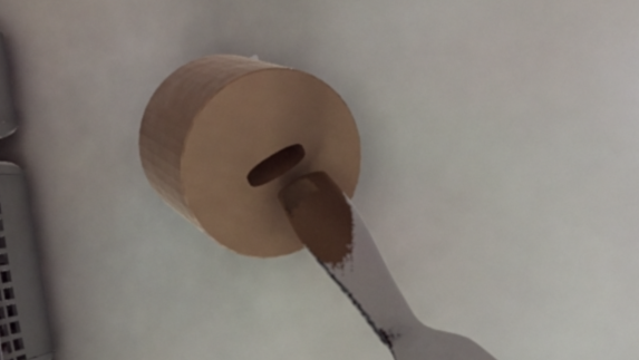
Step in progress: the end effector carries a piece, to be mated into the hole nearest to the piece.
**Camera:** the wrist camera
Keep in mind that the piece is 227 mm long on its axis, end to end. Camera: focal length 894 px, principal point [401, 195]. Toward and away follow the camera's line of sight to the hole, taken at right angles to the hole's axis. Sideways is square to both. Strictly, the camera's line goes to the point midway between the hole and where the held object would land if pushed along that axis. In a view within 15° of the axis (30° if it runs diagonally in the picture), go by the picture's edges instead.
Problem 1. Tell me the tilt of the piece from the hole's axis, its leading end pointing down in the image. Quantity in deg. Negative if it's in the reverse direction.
-10

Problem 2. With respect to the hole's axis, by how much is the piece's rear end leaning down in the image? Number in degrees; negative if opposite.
10

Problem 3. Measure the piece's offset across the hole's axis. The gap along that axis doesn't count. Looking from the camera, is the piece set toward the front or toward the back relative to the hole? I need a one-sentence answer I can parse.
It is set toward the back.

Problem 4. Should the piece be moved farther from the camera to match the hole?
No

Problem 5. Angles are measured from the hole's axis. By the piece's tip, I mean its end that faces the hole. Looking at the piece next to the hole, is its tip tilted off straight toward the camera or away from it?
Its tip is tilted off away from the camera.

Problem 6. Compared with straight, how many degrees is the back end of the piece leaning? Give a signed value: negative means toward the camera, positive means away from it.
-9°
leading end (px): [300, 183]
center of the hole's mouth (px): [276, 165]
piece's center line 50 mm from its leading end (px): [336, 235]
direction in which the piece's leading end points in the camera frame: [-0.31, -0.31, 0.90]
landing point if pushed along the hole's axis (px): [296, 181]
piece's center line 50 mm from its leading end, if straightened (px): [371, 219]
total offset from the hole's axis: 10 mm
